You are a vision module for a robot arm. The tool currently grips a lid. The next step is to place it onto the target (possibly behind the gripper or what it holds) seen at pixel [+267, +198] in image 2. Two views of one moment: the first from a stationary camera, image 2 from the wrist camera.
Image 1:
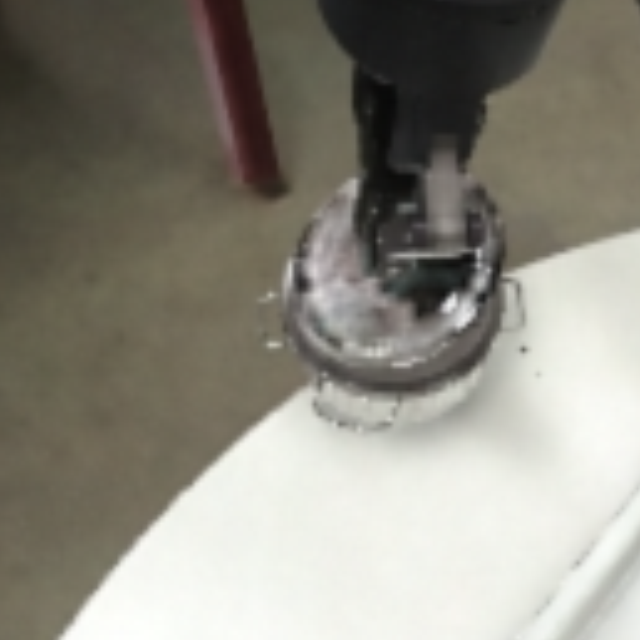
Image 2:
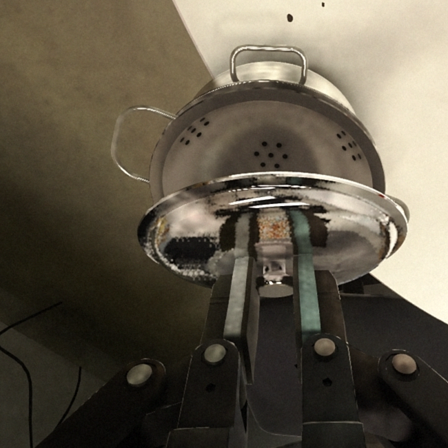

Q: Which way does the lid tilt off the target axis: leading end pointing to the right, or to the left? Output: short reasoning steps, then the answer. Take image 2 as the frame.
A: Leading end at (273, 243)
10 mm back along its center line: (274, 268)
If it were straight, that would be at (272, 263)
The difference has a component of 2.3 px to the right
At about 2.79 px/mm, that's 2.3 / 2.79 = 0.8 mm
Its rear end leans asin(0.8 / 10) = 5° that way, so its leading end points to the left
So: left
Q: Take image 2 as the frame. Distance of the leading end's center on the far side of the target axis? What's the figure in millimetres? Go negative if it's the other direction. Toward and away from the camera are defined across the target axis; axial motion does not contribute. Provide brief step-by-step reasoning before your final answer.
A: Image 2: leading end at (273, 243), target at (267, 198)
Image 1: leading end at (395, 262), target at (392, 293)
Let g be the gap along the axis, d the offset away from image 2's camera, and s the offset to the right in image 2
s ≈ 3.9 mm
In image 2 it looks 16.6 mm out along the axis: 0.63 g + 0.77 d - 0.01 s = 16.6
In image 1 it looks 1.8 mm across the axis (right is positive): -1.0 d - 0.03 s = 1.8
Solving: g = 28.8 mm, d = -1.9 mm
So: -1.9
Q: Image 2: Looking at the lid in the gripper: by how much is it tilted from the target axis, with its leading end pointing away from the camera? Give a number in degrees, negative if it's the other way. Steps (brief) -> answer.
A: If it were straight, the lid would be seen about 45° from end-on
It's seen about 66° from end-on
Its rear end leans 66 - 45 = 21° further from the camera, so its leading end points nearer to the camera
So: -21
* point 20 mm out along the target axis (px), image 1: (391, 267)
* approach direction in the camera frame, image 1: [-0.05, 0.42, 0.91]
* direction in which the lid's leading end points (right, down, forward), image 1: [0.30, 0.30, 0.90]
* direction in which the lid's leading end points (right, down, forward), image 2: [-0.03, -0.87, 0.49]
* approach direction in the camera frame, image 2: [0.03, -0.63, 0.77]
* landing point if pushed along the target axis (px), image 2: (276, 195)
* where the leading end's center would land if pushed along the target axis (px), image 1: (397, 300)
